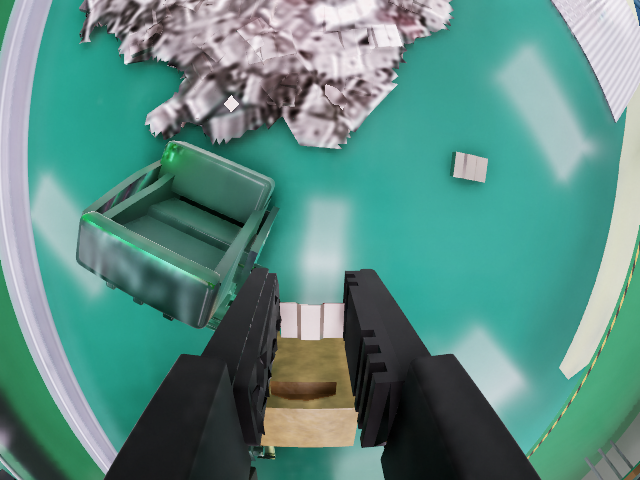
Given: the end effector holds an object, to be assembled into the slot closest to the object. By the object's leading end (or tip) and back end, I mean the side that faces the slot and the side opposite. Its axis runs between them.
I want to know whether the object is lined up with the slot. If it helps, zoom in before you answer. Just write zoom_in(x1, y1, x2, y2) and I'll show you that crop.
zoom_in(180, 250, 410, 480)
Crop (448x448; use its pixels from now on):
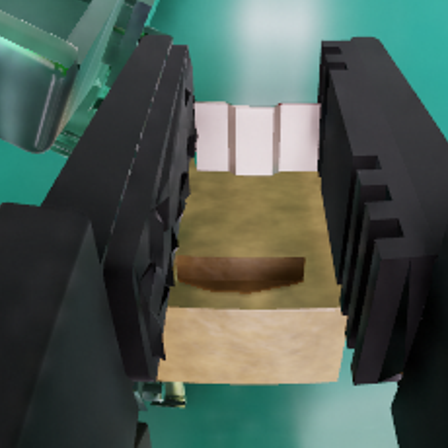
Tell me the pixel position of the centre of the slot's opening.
(239, 274)
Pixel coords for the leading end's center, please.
(259, 168)
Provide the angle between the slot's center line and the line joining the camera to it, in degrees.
44°
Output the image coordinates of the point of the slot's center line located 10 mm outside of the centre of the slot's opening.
(238, 232)
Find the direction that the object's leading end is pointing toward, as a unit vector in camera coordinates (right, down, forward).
[-0.02, 0.96, 0.28]
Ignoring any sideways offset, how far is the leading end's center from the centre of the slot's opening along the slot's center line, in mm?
28.4 mm
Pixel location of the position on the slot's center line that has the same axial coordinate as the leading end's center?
(237, 137)
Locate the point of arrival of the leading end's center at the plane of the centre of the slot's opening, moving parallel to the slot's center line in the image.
(258, 308)
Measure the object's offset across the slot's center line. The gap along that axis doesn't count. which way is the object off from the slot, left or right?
right
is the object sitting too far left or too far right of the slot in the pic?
too far right
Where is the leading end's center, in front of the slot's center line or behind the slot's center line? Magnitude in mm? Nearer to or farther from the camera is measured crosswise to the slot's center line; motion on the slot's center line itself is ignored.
In front, 7.9 mm
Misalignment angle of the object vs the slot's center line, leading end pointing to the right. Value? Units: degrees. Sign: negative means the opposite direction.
0
